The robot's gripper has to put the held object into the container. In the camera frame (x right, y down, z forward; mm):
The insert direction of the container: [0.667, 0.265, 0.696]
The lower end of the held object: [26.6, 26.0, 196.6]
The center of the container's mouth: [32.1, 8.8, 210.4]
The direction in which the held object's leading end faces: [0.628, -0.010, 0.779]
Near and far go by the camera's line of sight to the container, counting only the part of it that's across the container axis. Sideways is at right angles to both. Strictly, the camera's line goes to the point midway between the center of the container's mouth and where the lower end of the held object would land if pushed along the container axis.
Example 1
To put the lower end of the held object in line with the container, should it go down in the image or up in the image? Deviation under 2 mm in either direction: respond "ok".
up
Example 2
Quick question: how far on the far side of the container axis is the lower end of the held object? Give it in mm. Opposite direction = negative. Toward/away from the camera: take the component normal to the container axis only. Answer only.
-10.0
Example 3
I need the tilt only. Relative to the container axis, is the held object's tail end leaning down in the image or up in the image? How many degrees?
down, 14 deg
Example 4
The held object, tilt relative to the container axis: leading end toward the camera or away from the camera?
away
